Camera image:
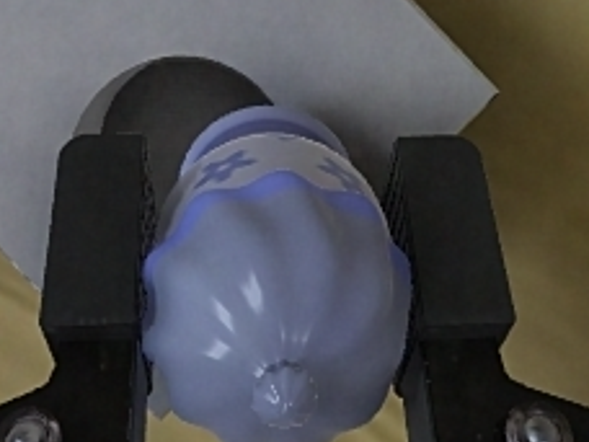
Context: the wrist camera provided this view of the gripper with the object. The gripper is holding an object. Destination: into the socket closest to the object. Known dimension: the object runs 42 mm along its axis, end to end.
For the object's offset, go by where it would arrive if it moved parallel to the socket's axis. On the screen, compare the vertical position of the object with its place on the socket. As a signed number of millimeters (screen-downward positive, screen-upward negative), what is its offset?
+1.7 mm

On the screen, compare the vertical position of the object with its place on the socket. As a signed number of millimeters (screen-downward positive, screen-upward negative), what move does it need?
-1.7 mm

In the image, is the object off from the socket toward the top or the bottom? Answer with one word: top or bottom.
bottom

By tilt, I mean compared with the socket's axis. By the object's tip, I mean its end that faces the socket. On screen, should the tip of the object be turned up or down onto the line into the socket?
down

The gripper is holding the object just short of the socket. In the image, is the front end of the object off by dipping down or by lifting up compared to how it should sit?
up

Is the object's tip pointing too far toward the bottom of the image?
No

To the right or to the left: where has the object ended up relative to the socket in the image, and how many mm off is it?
To the right, 10.0 mm

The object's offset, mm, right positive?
10.0 mm

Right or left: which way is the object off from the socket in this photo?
It's off to the right.
